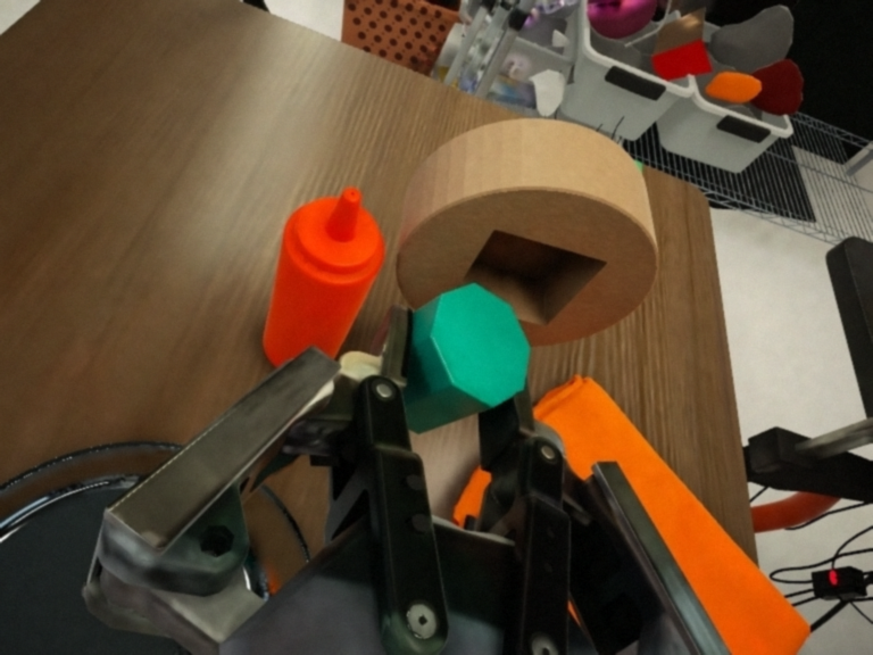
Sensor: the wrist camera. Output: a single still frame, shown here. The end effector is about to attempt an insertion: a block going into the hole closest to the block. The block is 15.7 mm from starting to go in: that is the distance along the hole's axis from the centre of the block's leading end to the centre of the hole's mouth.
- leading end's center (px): (456, 315)
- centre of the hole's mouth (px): (523, 283)
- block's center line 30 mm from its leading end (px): (440, 391)
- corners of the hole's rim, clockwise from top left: (494, 229), (608, 262), (545, 326), (448, 301)
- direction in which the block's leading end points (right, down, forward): [0.19, -0.83, 0.53]
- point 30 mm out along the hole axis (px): (524, 355)
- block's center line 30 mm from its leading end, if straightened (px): (451, 393)
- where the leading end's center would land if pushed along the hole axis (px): (458, 279)

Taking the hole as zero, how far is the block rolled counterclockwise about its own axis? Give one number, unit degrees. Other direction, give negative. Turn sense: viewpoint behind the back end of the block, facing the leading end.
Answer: -18

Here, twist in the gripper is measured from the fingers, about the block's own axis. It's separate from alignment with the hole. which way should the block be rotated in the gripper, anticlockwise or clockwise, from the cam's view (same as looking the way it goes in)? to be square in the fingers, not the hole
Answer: anticlockwise

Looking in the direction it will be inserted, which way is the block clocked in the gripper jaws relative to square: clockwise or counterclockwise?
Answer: Clockwise

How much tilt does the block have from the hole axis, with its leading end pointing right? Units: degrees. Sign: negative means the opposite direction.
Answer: +7

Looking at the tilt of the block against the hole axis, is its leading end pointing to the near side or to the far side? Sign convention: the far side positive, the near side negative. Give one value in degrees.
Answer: +1

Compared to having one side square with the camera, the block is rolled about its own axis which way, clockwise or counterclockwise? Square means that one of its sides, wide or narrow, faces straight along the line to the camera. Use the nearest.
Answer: clockwise
